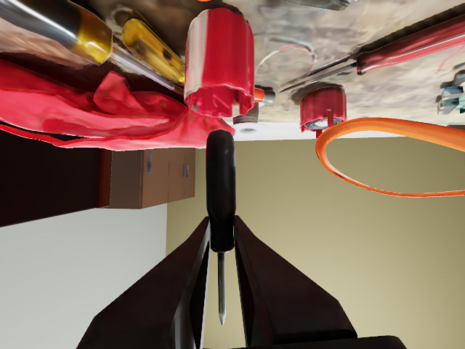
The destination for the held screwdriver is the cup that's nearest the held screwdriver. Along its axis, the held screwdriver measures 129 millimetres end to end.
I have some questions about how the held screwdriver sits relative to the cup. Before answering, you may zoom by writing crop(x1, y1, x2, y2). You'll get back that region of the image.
crop(90, 40, 330, 280)
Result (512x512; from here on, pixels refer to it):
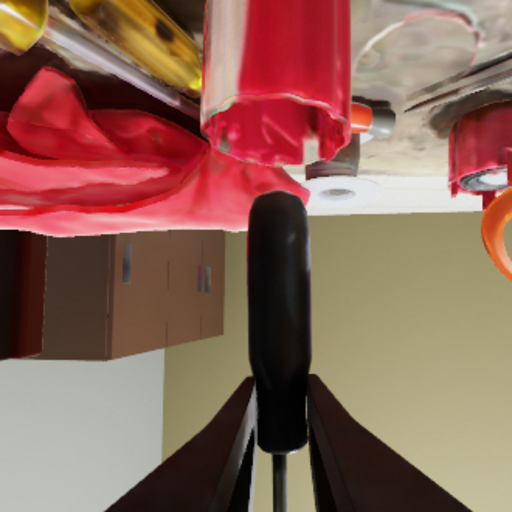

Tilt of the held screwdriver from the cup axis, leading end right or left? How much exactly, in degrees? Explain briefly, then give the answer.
Leading end at (277, 194)
50 mm back along its center line: (281, 346)
If it were straight, that would be at (276, 346)
The difference has a component of 4.5 px right
At about 3.11 px/mm, that's 4.5 / 3.11 = 1.4 mm
Its rear end leans asin(1.4 / 50) = 2° that way, so its leading end points left
Answer: 2° left

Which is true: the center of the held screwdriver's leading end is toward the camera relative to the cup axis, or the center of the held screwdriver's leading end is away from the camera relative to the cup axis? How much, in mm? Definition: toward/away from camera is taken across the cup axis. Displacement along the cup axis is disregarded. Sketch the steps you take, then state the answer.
Leading end at (277, 194), cup at (277, 138)
Gap along the axis ≈ 20.3 mm
Pushed straight in, it lands at (278, 134)
Its miss has a component of 3.3 px toward the camera
Scale that way ≈ 1.42 px/mm
Offset = 3.3 / 1.42 = 2.3 mm
Answer: 2.3 mm toward

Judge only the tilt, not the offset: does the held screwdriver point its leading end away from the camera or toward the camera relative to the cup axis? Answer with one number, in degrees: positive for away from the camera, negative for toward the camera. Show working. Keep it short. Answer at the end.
If it were straight, the held screwdriver would be seen about 72° from end-on
It's seen about 71° from end-on
Its rear end leans 72 - 71 = 1° toward the camera, so its leading end points away from the camera
Answer: +1
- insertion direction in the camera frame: [0.00, -1.00, 0.06]
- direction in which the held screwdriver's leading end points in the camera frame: [-0.03, -1.00, 0.07]
